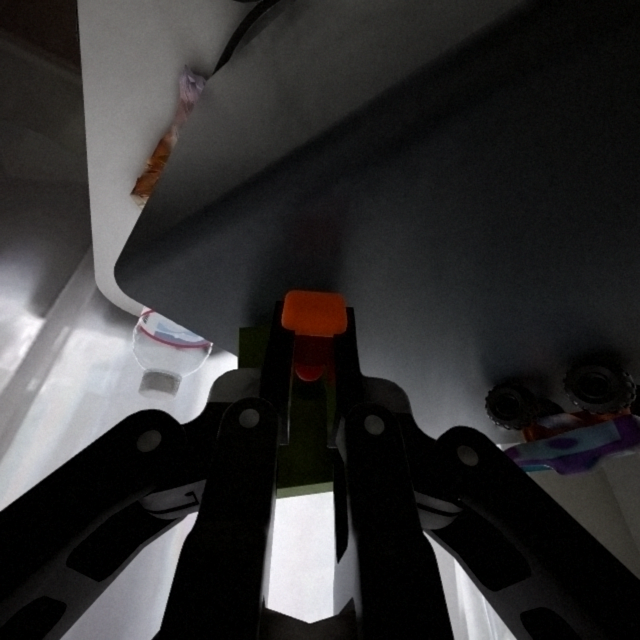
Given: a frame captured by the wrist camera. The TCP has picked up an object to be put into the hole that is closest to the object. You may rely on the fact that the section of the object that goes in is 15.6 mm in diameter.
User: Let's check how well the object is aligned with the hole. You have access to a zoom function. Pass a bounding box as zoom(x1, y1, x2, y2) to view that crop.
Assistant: zoom(210, 280, 380, 450)
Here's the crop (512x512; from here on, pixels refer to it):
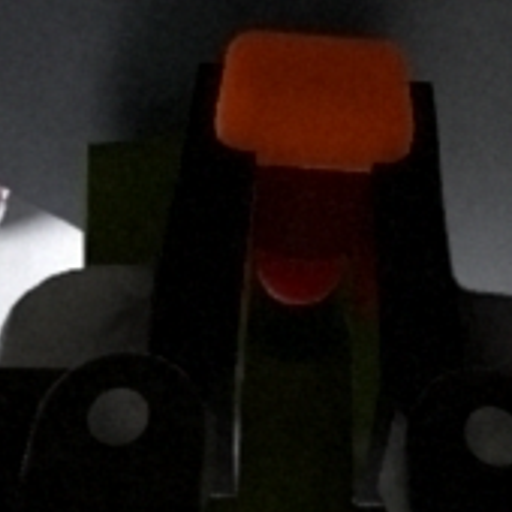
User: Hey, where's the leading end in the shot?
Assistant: [296, 291]
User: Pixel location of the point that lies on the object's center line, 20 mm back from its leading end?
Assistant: [310, 155]
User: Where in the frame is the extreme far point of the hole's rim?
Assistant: [305, 235]
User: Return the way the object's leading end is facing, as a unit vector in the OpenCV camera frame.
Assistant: [-0.09, 0.82, 0.57]
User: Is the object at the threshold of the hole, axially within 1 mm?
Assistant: No
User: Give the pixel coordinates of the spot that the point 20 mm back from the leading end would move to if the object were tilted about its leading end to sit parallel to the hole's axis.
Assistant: [305, 212]
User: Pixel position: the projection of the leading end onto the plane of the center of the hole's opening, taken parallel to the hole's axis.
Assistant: [294, 317]
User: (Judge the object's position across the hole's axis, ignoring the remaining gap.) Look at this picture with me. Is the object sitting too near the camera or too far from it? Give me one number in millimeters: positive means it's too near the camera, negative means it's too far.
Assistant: +2.9 mm
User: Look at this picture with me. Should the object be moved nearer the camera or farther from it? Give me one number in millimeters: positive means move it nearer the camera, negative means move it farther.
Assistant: -2.9 mm
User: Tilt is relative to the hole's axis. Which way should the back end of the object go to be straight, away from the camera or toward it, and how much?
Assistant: Toward the camera, 22 degrees.
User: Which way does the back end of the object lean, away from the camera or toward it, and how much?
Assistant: Away from the camera, 22 degrees.
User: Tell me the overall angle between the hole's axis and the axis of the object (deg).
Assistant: 22
